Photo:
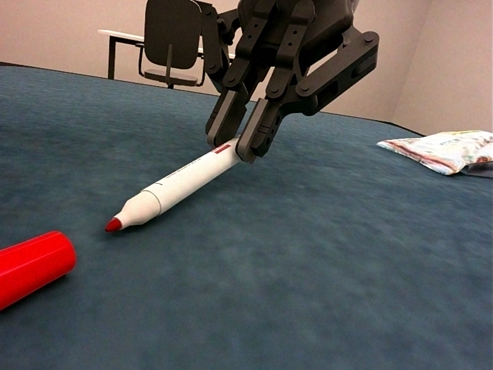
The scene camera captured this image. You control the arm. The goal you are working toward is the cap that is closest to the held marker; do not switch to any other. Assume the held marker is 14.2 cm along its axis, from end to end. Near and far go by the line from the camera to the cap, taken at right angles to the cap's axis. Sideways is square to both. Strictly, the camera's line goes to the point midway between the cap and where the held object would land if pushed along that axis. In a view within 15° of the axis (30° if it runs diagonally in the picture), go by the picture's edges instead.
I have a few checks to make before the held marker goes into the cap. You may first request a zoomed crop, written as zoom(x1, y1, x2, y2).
zoom(0, 150, 160, 310)
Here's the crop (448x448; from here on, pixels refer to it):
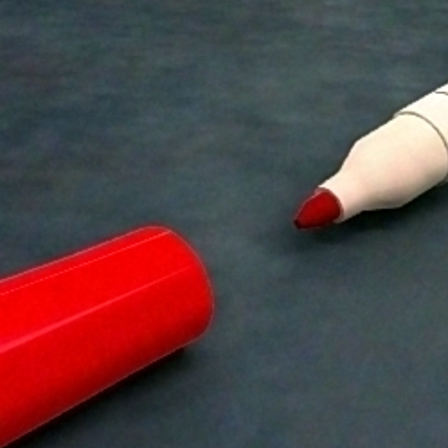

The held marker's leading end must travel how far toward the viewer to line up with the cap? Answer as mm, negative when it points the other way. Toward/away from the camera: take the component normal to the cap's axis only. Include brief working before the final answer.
Leading end at [298, 224], cap at [171, 282]
Gap along the axis ≈ 24.4 mm
Pushed straight in, it lands at [148, 292]
Its miss has a component of 24.6 px away from the viewer
Scale that way ≈ 4.56 px/mm
Offset = 24.6 / 4.56 = 5.4 mm
Answer: 5.4

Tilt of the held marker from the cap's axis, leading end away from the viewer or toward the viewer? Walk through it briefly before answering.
Leading end at [298, 224]
20 mm back along its center line: [393, 165]
If it were straight, that would be at [391, 181]
The difference has a component of 9.8 px toward the viewer
At about 4.27 px/mm, that's 9.8 / 4.27 = 2.3 mm
Its tail end leans asin(2.3 / 20) = 7° that way, so its leading end points away from the viewer
Answer: away

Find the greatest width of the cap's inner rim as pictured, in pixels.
106 px

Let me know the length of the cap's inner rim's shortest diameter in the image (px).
62 px

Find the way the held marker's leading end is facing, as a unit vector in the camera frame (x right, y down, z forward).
[-0.48, 0.39, -0.79]
